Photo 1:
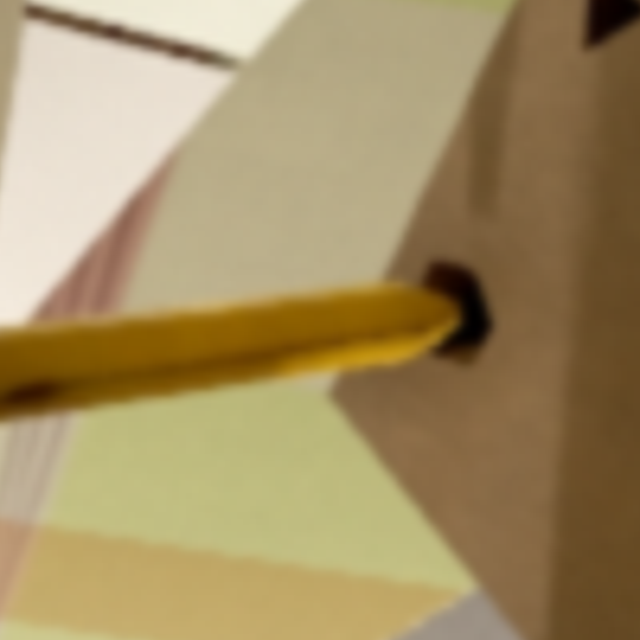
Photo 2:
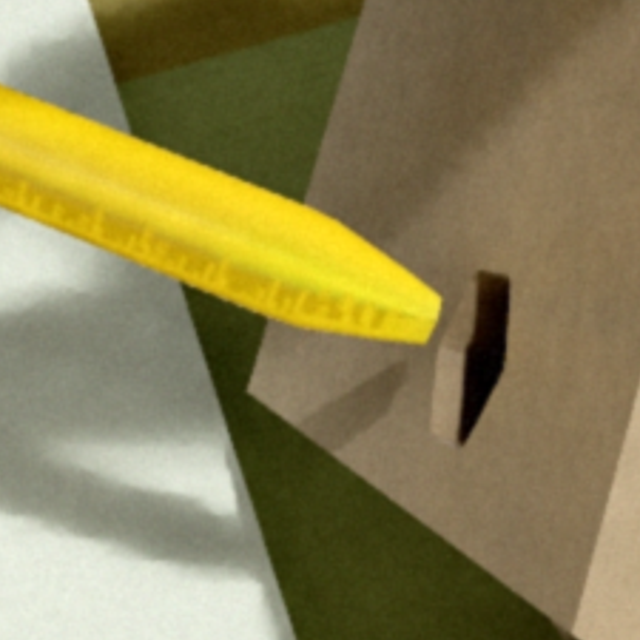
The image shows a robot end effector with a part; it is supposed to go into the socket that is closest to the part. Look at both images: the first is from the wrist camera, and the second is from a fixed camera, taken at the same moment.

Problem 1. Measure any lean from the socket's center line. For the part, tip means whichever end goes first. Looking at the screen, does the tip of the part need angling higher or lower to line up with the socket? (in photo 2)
Higher

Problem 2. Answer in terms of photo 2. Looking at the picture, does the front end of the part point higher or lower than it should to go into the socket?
lower

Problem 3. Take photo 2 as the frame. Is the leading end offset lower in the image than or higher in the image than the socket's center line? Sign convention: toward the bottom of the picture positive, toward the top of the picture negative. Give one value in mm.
-1.3

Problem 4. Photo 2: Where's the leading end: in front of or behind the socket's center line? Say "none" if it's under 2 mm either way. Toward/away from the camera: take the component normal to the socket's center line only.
none

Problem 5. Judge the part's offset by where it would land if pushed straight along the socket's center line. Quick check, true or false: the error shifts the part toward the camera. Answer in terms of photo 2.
False

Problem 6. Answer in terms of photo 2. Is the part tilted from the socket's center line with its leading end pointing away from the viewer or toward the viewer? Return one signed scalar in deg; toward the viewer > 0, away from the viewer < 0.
7.7
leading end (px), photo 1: [451, 312]
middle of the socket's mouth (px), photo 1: [452, 312]
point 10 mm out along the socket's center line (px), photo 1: [377, 326]
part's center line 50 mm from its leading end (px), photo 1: [67, 365]
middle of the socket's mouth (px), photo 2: [469, 356]
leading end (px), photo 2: [436, 322]
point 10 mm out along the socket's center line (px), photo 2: [307, 303]
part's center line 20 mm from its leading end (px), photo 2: [125, 196]
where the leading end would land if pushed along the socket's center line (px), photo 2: [466, 332]
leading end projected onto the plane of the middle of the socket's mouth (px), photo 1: [465, 309]

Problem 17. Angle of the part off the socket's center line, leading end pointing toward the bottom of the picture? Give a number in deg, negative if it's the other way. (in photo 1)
1.9

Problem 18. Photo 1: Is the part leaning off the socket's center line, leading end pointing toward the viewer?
no
